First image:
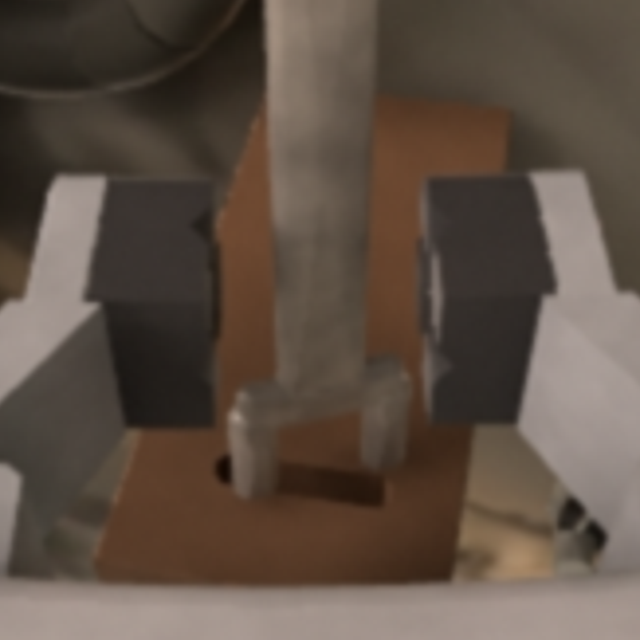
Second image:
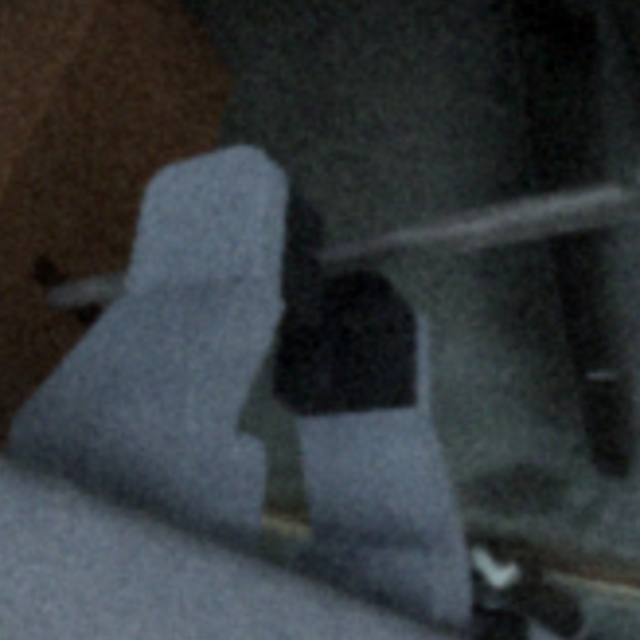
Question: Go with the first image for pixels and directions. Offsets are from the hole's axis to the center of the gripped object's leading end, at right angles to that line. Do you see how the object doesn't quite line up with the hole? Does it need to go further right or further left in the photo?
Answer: It needs to go further left.

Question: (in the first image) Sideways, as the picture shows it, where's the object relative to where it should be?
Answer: Too far right

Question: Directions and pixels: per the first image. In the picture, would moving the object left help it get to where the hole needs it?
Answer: Yes

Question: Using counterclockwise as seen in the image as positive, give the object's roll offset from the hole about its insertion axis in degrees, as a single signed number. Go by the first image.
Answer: 27.2

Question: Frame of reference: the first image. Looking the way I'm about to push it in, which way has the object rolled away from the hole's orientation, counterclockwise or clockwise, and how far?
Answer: Counterclockwise, 27.2°.

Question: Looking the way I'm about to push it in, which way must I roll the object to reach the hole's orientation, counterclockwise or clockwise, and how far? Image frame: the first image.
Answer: Clockwise, 27.2°.

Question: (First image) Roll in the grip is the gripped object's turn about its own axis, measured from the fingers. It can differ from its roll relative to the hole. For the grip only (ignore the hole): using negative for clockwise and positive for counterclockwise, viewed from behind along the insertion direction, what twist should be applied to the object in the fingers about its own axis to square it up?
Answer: -15.2°

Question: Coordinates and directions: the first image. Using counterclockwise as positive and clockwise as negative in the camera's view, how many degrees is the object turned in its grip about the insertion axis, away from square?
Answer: +15.2°
